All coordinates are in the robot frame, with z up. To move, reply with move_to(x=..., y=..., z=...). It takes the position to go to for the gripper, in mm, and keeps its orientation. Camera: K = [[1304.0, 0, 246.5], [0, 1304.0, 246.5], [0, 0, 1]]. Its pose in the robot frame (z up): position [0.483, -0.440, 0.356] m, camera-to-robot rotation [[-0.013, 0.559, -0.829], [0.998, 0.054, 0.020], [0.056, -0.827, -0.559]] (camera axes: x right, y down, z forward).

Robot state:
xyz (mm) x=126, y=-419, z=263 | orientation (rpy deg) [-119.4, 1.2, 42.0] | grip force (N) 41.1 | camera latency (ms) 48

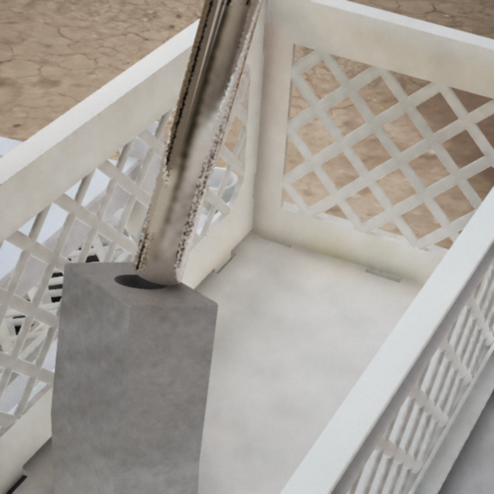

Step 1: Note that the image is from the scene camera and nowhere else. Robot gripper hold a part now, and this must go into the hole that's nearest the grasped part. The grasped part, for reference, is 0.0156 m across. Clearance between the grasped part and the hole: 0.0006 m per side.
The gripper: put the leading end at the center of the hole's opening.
move_to(x=129, y=-423, z=261)

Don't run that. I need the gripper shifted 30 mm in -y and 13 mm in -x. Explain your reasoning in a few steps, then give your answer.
Now at x=126, y=-419, z=263
Move by x=-13, y=-30, z=0
x: 126 - 13 = 113
y: -419 - 30 = -449
z: 263 + 0 = 263
Answer: move_to(x=113, y=-449, z=263)
